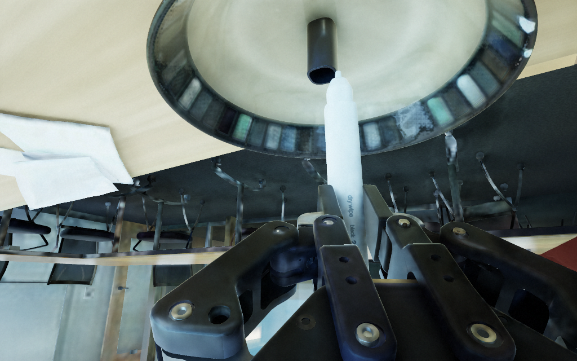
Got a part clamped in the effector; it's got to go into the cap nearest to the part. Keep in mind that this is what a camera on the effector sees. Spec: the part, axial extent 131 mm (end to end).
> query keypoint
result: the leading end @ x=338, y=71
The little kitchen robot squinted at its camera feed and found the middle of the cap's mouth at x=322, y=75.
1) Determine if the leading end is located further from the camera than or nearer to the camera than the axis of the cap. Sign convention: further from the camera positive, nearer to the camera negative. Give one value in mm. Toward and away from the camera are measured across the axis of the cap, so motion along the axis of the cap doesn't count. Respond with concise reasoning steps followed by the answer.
Leading end at x=338, y=71, cap at x=322, y=75
Gap along the axis ≈ 0.4 mm
Pushed straight in, it lands at x=337, y=70
Its miss has a component of 3.6 px nearer to the camera
Scale that way ≈ 1.01 px/mm
Offset = 3.6 / 1.01 = 3.6 mm
Answer: -3.6
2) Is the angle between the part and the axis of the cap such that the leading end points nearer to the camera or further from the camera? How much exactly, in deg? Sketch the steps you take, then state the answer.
Leading end at x=338, y=71
50 mm back along its center line: x=342, y=149
If it were straight, that would be at x=341, y=150
The difference has a component of 0.7 px nearer to the camera
At about 0.7 px/mm, that's 0.7 / 0.7 = 1.0 mm
Its back end leans asin(1.0 / 50) = 1° that way, so its leading end points further from the camera
Answer: 1 deg further
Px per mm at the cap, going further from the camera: 1.0
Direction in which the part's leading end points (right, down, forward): [0.00, -0.95, 0.32]
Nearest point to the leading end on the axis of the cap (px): x=322, y=76
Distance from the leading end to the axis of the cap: 9.7 mm
